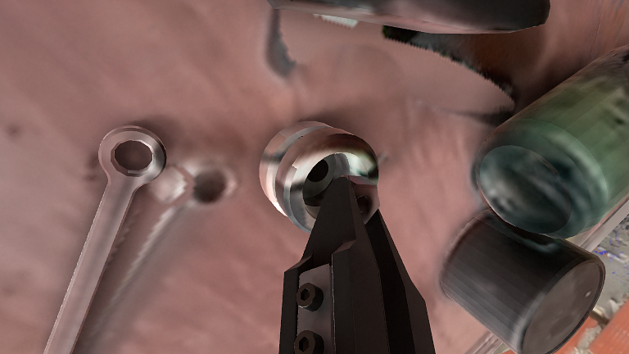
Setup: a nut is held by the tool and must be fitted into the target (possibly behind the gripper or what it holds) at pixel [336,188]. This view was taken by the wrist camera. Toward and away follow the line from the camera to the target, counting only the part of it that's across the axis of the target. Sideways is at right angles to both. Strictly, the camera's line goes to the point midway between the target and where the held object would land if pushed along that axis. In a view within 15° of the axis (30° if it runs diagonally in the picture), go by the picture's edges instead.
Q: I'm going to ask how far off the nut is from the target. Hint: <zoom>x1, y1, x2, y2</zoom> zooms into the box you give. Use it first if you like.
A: <zoom>270, 130, 400, 260</zoom>
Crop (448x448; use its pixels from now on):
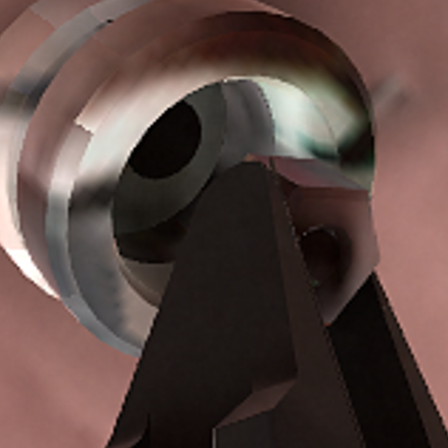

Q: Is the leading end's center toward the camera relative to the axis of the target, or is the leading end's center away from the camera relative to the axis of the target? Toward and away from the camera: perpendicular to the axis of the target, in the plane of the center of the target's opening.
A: away

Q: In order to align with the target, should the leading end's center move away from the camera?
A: no

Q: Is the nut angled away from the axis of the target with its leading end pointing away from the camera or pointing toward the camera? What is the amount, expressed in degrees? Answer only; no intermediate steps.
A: 0°
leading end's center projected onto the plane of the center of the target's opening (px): [244, 207]
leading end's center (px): [260, 220]
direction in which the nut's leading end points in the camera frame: [-0.45, -0.34, 0.83]
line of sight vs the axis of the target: 38°
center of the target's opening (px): [229, 201]
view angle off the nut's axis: 40°
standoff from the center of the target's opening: 3.3 mm
